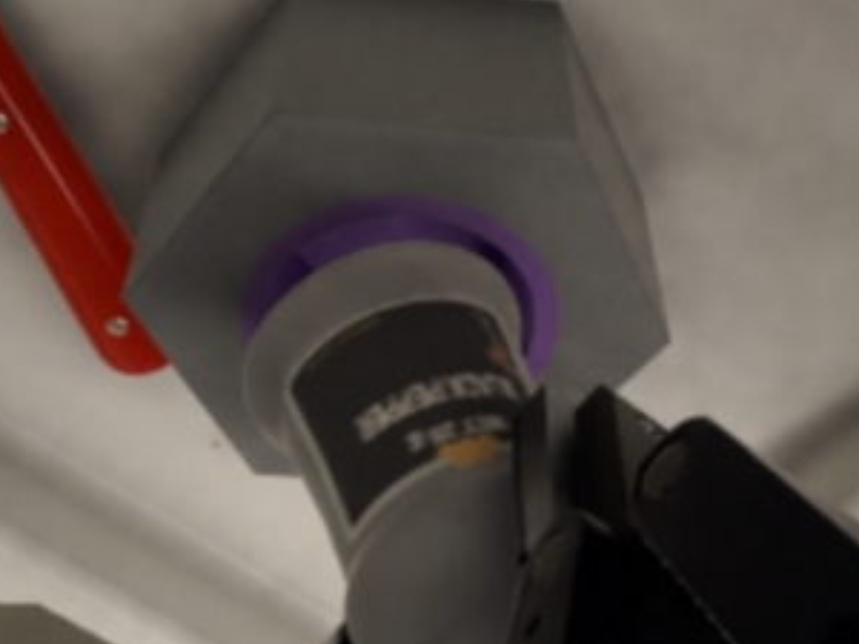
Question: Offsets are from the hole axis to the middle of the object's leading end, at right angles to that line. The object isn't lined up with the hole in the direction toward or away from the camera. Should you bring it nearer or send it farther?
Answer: Farther
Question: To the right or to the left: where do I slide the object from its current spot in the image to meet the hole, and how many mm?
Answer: To the right, 3.0 mm
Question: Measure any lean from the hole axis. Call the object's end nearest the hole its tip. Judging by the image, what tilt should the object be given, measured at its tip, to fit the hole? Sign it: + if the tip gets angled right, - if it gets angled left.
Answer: 19°
